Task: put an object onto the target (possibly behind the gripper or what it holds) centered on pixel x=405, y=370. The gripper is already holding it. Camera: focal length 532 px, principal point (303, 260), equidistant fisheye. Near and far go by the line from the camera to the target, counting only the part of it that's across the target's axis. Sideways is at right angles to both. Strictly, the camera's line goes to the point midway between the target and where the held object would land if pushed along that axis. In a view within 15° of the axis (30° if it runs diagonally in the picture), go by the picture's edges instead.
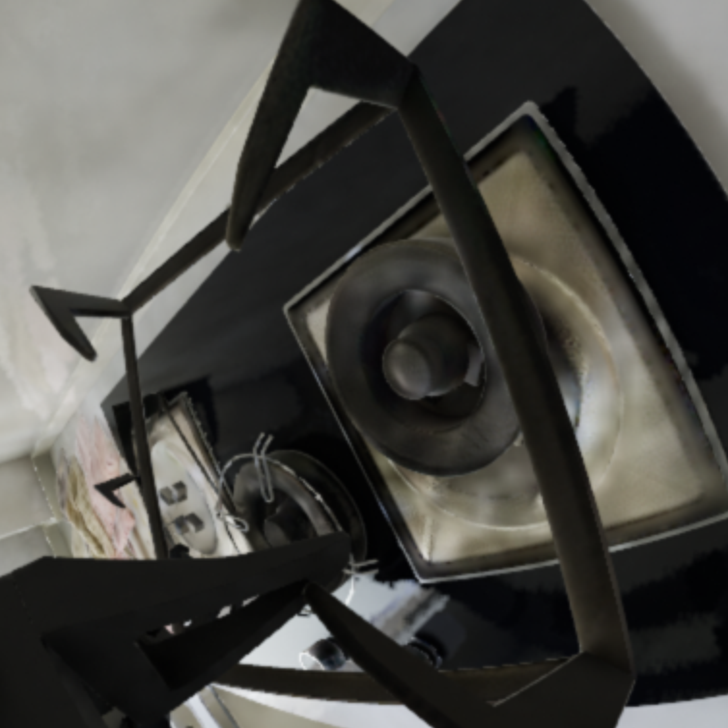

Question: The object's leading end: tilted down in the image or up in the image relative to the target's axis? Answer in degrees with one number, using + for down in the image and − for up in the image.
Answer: 15.0

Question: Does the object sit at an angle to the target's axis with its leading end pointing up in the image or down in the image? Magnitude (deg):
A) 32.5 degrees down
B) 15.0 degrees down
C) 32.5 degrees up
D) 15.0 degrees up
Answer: B

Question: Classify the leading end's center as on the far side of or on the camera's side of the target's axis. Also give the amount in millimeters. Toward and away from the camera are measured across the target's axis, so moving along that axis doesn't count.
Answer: 6.4 mm to the far side

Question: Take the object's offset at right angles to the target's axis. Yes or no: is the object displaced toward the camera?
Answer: No

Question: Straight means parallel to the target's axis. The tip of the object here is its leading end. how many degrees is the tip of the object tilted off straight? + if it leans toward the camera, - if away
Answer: -12.1°

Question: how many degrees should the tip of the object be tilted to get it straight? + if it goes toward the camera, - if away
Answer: +12.1°

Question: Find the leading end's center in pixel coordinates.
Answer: (278, 441)

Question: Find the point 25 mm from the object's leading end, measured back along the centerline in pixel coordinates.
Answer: (230, 444)

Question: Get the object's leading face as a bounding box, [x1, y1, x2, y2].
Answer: [119, 60, 639, 684]

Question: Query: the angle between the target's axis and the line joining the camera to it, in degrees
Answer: 40.5

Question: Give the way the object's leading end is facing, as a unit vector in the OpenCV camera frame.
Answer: [0.68, 0.18, 0.71]

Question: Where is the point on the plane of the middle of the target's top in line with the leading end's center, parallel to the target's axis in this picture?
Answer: (399, 379)

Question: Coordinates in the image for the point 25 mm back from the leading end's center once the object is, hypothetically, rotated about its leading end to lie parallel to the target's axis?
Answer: (228, 464)
